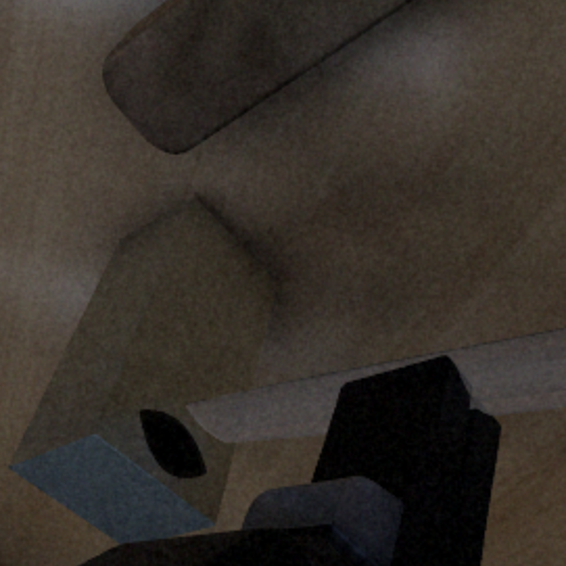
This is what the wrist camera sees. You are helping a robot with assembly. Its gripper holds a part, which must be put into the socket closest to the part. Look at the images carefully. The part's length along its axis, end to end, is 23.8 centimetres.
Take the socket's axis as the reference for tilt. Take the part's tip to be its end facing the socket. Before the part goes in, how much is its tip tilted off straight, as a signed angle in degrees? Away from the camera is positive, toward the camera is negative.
+10°
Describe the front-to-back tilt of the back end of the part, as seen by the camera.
Leaning toward the camera
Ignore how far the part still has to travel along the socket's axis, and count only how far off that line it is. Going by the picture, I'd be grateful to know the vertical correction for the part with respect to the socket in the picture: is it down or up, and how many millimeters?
Down, 2 mm
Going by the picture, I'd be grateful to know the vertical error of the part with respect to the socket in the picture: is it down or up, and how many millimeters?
Up, 2 mm
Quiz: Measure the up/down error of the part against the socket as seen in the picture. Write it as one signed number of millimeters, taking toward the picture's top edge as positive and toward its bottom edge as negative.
+2 mm
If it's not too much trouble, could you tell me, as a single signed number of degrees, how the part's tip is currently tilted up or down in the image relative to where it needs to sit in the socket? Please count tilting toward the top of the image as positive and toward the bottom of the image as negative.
+7°
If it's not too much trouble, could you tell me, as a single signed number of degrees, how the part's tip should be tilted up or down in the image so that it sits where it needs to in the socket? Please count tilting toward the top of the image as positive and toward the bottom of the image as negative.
-7°
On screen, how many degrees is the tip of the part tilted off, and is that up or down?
7°, up
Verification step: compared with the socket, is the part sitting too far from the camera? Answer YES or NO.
YES
